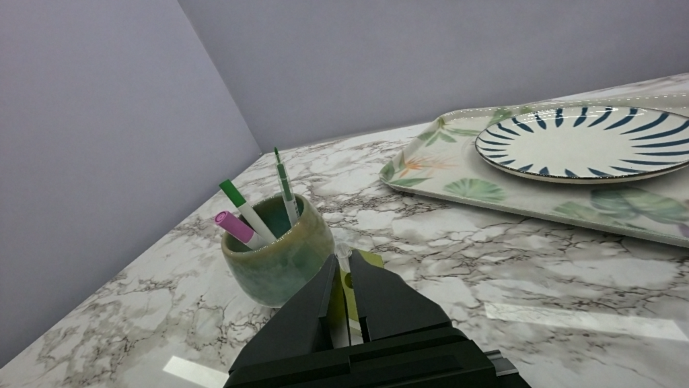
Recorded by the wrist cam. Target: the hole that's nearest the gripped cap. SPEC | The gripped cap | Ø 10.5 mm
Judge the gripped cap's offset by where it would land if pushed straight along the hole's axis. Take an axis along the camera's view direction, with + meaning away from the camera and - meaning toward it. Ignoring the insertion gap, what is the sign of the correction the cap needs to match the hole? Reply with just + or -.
-
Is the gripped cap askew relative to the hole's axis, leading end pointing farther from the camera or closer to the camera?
Farther
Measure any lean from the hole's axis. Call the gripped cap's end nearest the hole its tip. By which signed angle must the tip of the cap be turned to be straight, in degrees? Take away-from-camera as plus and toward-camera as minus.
-13°
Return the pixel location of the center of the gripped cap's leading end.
[348, 264]
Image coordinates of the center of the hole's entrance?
[353, 279]
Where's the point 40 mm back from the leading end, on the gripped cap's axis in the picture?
[342, 251]
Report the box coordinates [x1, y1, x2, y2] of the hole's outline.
[344, 270, 362, 288]
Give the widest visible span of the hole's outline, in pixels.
18 px
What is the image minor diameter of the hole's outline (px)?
17 px
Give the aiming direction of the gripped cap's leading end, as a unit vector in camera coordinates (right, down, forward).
[0.09, 0.47, 0.88]
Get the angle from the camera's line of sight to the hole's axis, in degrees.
21°
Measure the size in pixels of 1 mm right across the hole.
1.3
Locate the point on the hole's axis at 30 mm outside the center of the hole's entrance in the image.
[348, 263]
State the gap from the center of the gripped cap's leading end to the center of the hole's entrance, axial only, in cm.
2.48 cm
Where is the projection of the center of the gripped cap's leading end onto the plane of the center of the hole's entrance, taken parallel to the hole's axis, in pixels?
[352, 277]
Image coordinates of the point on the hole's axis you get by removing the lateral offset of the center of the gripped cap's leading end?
[349, 266]
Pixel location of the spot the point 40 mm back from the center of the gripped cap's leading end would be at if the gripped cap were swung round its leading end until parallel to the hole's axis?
[339, 235]
